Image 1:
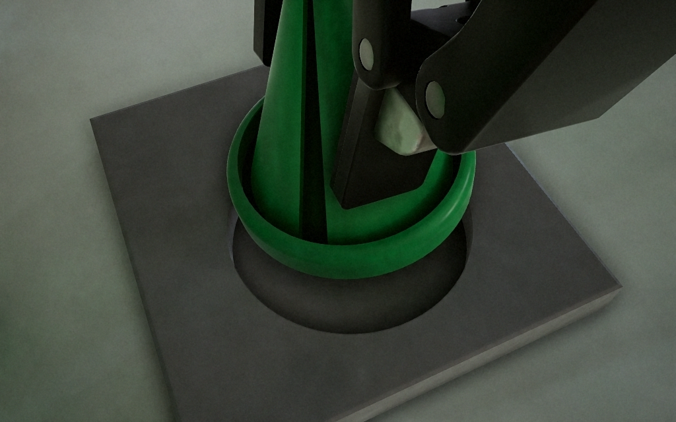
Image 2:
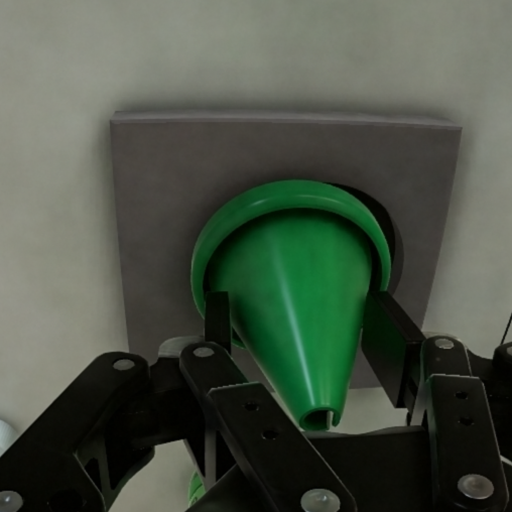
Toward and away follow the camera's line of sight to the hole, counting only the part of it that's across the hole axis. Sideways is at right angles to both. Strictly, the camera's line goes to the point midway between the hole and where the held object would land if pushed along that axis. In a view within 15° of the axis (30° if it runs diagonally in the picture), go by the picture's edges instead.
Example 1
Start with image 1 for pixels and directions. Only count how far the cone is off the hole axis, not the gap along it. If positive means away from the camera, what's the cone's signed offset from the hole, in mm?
+12.1 mm

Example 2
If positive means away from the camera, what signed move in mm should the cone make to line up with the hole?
-12.1 mm

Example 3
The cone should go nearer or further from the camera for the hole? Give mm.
Nearer, 12.1 mm.

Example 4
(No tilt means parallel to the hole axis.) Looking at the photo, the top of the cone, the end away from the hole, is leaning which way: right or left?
left

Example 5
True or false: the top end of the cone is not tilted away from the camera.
True

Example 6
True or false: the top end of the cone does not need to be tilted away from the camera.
False

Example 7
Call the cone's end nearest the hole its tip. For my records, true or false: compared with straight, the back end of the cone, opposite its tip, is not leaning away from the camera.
True
